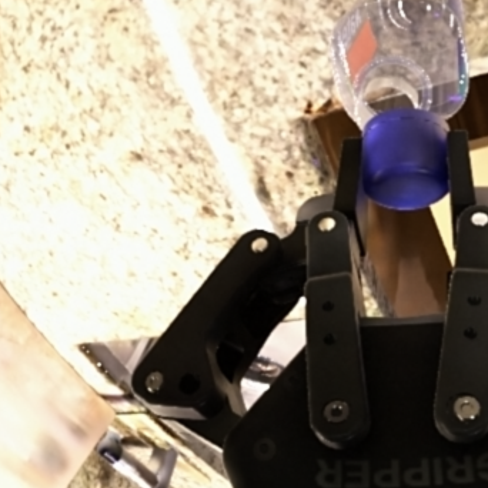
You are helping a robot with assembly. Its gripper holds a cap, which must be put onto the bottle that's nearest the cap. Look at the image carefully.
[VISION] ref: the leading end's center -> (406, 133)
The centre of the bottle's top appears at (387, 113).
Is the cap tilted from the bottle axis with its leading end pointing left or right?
left

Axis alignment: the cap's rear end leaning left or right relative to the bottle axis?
right

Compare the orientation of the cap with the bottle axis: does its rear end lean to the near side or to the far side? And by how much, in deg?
far side, 27°

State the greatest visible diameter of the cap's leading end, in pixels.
88 px

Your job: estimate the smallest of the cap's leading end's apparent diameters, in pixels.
49 px

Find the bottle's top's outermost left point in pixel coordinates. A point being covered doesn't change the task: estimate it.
(354, 106)

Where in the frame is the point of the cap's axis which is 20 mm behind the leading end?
(407, 184)

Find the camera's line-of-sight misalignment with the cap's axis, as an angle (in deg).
56°

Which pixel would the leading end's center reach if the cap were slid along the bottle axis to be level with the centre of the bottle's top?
(409, 114)

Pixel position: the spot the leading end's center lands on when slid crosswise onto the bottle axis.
(382, 132)
